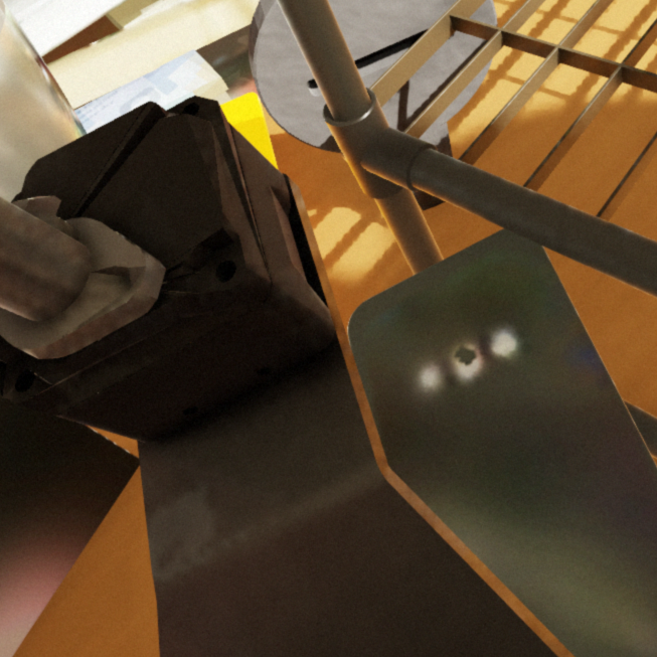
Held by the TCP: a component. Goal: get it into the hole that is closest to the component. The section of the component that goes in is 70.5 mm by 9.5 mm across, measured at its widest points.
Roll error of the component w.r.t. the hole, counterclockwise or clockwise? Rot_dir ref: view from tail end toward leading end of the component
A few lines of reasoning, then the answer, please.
Across its leading end, its midline runs from (360, 310) to (518, 229)
Matched to the hole, that would run from (355, 303) to (521, 236)
So it's rolled about 8° counterclockwise
Answer: counterclockwise
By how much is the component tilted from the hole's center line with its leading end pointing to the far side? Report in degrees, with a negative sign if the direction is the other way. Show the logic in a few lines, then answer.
If it were straight, the component would be seen about 55° from end-on
It's seen about 47° from end-on
Its tail end leans 55 - 47 = 8° to the near side, so its leading end points to the far side
Answer: 8
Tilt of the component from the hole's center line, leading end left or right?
right
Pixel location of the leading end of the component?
(439, 270)
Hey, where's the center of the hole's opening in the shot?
(381, 58)
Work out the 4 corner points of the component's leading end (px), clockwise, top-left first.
(354, 303), (513, 220), (523, 237), (367, 317)
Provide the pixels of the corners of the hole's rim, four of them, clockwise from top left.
(305, 82), (450, 18), (455, 36), (313, 98)
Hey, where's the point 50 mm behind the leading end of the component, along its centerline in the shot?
(480, 391)
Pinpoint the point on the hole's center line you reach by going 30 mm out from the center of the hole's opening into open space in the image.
(401, 97)
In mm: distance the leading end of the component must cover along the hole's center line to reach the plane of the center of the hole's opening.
120.4 mm
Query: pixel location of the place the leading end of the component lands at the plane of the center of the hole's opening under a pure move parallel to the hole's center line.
(350, 69)
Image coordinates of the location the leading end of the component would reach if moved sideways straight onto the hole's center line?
(479, 254)
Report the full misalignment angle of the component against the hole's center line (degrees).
9°
